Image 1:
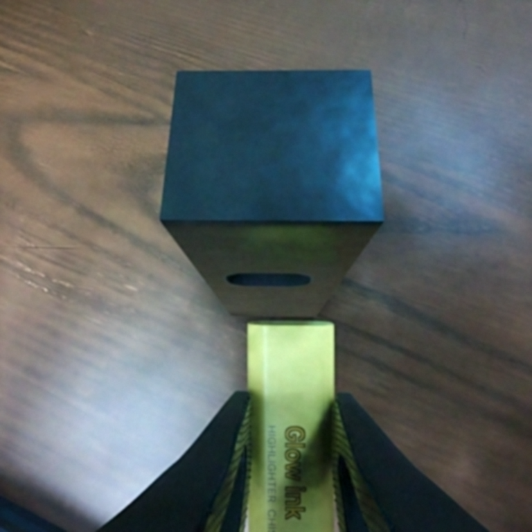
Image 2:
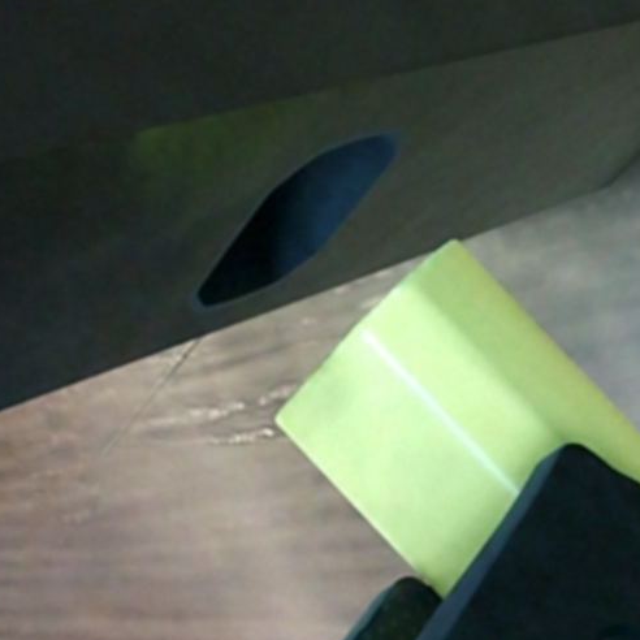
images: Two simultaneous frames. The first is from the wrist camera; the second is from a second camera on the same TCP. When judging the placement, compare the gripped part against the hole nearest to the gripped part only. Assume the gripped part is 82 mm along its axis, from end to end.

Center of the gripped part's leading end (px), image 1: (290, 322)
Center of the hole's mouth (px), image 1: (268, 280)
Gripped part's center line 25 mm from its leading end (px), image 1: (290, 413)
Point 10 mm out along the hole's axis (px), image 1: (268, 311)
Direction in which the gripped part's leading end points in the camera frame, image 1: [0.00, -1.00, 0.07]
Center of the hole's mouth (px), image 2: (296, 224)
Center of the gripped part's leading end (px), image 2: (361, 331)
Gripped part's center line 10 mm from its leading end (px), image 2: (442, 418)
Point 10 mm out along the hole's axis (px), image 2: (353, 310)
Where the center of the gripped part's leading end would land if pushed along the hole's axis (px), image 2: (273, 199)
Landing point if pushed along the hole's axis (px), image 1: (290, 274)
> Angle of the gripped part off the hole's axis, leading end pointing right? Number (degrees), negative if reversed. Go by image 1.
0
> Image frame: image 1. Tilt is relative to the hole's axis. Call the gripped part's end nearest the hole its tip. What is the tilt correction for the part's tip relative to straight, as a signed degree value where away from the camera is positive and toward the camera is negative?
+13°
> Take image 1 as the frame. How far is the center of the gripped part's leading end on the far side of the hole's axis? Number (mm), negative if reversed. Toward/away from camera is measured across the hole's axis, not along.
-7
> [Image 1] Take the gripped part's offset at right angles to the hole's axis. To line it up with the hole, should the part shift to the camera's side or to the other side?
the other side
